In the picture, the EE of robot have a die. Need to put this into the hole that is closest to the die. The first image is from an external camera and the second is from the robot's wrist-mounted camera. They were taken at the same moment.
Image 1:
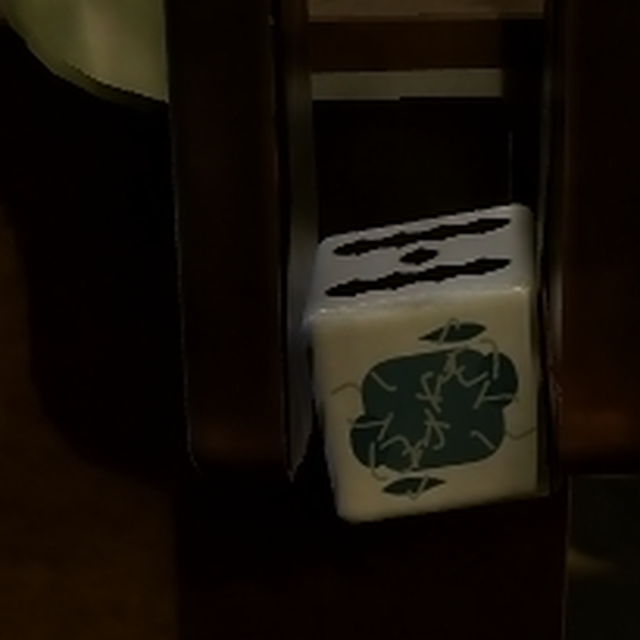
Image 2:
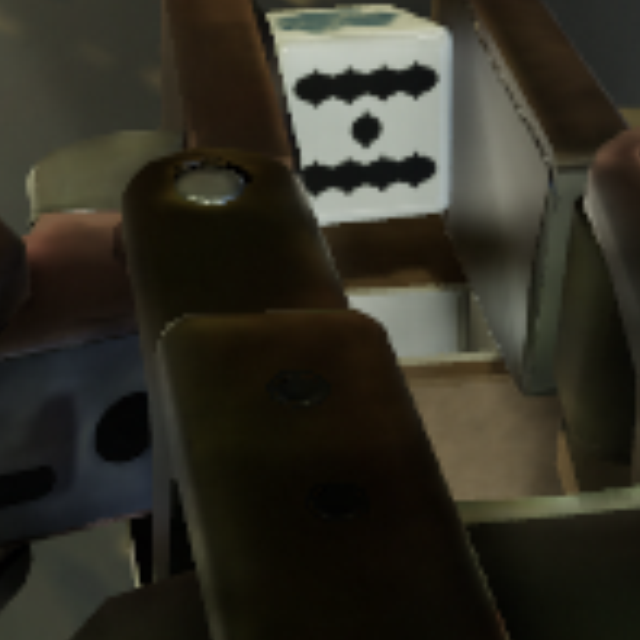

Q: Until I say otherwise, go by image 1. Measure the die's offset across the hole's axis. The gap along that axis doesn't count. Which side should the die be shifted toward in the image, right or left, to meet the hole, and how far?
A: Left, 4 mm
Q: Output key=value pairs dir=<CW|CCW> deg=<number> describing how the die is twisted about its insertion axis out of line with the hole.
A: dir=CCW deg=9.3
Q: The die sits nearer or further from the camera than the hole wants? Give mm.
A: Further, 4 mm.
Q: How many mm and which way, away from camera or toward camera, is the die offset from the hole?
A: 4 mm away from the camera.
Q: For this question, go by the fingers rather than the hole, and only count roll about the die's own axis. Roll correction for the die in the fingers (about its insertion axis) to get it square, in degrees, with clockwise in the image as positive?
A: 7.9°
